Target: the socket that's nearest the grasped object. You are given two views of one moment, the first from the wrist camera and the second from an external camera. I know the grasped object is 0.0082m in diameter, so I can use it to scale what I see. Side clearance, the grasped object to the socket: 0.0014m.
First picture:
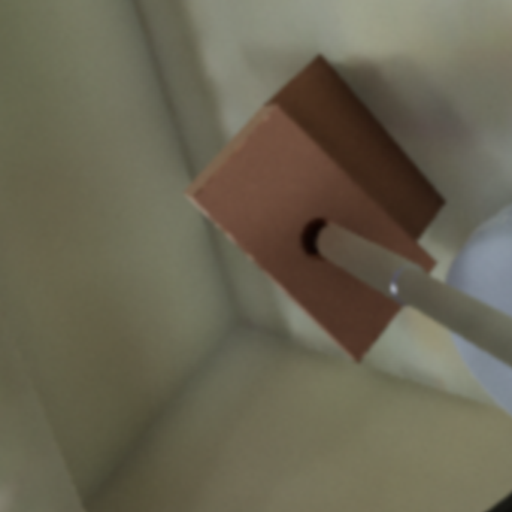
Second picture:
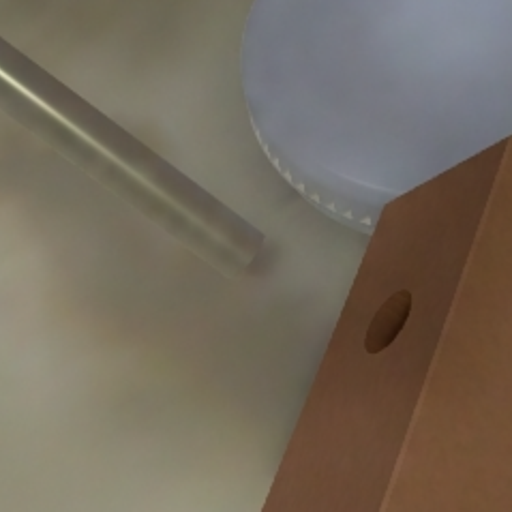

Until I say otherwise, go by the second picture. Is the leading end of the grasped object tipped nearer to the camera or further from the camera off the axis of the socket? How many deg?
2.7° nearer

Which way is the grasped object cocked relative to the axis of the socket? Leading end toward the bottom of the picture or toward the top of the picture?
down

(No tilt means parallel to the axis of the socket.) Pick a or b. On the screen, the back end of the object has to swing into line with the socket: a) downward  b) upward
a

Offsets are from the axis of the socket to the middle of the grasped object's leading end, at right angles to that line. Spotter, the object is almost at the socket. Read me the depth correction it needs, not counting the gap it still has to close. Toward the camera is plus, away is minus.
-2.0 mm

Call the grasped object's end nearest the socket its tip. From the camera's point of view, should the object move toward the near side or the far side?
Toward the far side.

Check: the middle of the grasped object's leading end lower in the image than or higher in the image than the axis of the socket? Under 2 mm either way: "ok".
lower

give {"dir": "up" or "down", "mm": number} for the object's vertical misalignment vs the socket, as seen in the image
{"dir": "down", "mm": 2.7}
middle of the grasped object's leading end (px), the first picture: [332, 241]
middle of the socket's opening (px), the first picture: [320, 239]
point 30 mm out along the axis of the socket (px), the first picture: [349, 251]
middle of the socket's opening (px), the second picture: [387, 321]
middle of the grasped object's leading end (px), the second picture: [247, 256]
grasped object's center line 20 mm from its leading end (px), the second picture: [136, 174]
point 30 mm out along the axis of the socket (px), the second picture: [221, 219]
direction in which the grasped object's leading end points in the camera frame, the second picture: [0.80, 0.59, 0.10]
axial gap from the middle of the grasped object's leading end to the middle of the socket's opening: 24.4 mm
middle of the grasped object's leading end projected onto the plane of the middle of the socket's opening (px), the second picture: [382, 339]
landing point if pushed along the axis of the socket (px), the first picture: [310, 232]
